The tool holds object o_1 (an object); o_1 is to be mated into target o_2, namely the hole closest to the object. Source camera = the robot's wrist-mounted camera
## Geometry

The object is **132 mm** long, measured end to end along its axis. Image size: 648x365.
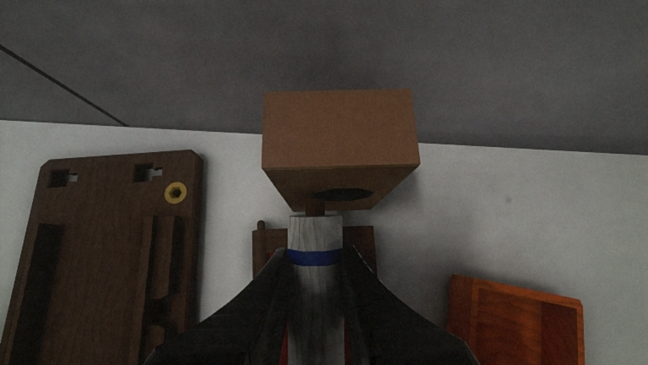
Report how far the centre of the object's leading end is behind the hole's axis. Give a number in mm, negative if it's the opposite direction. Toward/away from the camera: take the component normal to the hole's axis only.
-3
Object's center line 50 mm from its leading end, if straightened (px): [317, 316]
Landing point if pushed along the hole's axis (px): [314, 194]
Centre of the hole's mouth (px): [342, 195]
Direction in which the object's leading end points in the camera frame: [-0.01, -1.00, 0.08]
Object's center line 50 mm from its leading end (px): [316, 310]
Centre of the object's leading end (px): [314, 198]

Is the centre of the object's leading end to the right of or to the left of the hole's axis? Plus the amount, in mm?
Left, 13 mm

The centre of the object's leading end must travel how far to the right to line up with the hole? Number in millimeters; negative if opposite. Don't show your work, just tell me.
13

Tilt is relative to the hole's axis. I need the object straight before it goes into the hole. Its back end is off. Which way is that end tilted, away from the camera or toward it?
Away from the camera.
